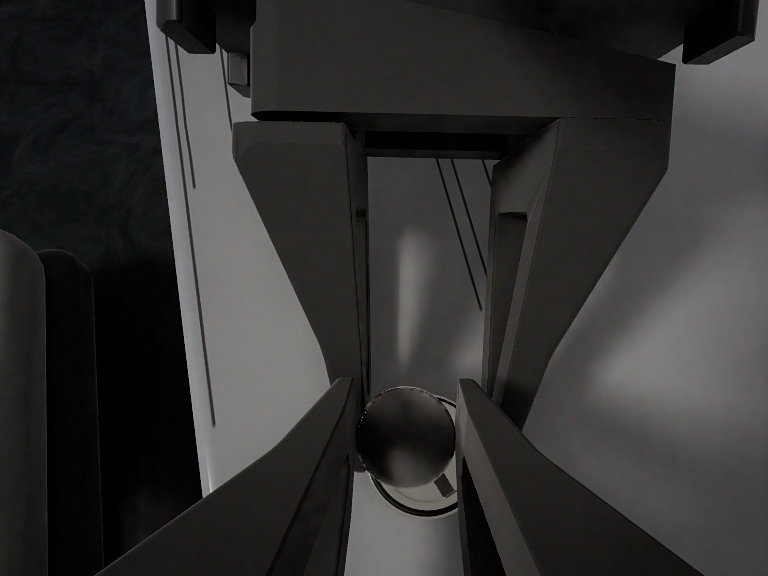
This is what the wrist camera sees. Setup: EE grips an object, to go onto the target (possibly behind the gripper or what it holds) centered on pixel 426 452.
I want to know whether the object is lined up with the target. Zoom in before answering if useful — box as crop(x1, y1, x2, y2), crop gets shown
crop(260, 296, 540, 576)
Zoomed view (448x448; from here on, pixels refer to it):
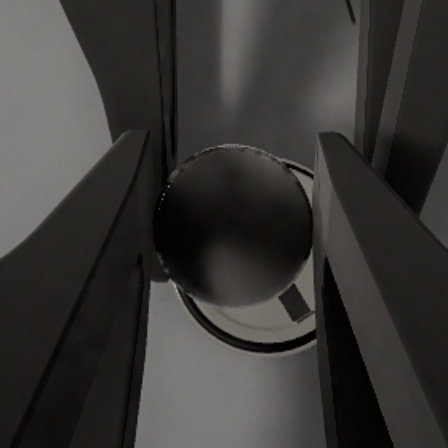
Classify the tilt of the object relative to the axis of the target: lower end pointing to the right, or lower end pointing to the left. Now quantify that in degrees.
2° right
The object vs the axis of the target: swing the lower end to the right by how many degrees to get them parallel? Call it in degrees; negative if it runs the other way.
-2
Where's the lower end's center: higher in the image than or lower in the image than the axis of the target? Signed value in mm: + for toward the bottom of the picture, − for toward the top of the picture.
-1.9
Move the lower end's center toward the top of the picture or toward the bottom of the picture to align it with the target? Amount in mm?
1.9 mm down
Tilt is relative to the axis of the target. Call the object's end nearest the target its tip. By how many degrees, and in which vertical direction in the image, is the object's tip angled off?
16° up
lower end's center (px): [233, 223]
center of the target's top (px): [266, 250]
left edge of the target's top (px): [179, 250]
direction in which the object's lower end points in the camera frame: [0.03, 0.07, 1.00]
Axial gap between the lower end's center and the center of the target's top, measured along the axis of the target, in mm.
Can't tell exactly when looking along the axis: probably 13 to 28 mm. A side view would settle it.
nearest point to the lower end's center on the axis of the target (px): [276, 239]
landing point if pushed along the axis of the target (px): [229, 236]
